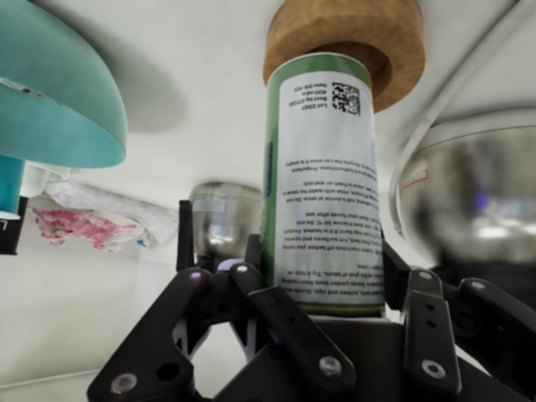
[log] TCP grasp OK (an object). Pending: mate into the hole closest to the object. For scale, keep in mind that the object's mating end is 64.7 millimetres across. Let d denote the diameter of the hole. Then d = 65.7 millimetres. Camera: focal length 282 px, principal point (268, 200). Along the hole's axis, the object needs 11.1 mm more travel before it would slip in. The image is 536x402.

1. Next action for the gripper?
Tilt the object's tail end 3 deg left, pivoting on its leading end. Shift the object 13.3 mm right and 7.4 mm away from the camera. Then guide it straight in.

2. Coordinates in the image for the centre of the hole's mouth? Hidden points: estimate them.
(338, 80)

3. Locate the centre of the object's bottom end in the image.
(317, 88)

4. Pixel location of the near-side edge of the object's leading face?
(316, 50)

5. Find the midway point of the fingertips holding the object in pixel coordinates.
(313, 247)

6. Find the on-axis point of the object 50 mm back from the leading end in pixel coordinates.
(317, 162)

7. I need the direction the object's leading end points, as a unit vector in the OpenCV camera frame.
[0.04, -0.97, 0.25]

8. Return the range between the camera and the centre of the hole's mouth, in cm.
20.8 cm

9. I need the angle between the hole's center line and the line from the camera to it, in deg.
52 deg

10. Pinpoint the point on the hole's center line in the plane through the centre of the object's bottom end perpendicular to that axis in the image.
(337, 95)

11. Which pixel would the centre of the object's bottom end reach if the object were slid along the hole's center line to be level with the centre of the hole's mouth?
(318, 73)
